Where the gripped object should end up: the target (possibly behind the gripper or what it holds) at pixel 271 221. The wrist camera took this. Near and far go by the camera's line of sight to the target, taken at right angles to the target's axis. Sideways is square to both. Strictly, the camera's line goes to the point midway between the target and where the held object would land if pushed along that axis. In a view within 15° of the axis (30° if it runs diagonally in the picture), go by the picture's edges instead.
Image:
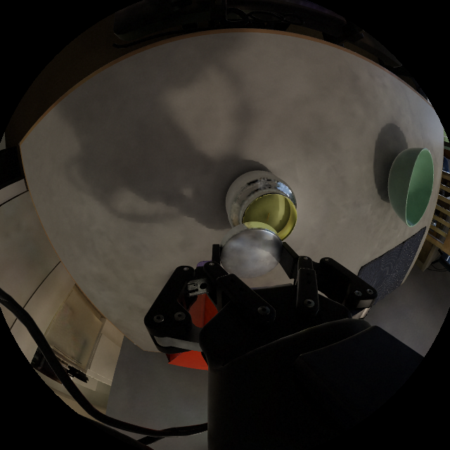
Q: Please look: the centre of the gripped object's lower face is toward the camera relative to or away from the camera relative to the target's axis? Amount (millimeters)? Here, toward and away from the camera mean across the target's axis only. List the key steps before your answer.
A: Leading end at x=250, y=248, target at x=271, y=221
Gap along the axis ≈ 1.5 mm
Pushed straight on, it lands at x=250, y=248
Its miss has a component of 14.8 px away from the camera
Scale that way ≈ 0.82 px/mm
Offset = 14.8 / 0.82 = 18.0 mm
Answer: away, 18.0 mm

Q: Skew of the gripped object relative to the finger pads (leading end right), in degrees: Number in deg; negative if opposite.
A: -1

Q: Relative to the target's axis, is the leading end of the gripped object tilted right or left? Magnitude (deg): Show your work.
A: Leading end at x=250, y=248
10 mm back along its center line: x=252, y=254
If it were straight, that would be at x=252, y=254
The difference has a component of 0.2 px left
At about 1.01 px/mm, that's 0.2 / 1.01 = 0.2 mm
Its rear end leans asin(0.2 / 10) = 1° that way, so its leading end points right
Answer: right, 1°
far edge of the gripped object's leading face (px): x=260, y=267
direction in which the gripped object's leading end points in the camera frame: [-0.05, -0.48, 0.88]
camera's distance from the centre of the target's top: 16.2 cm
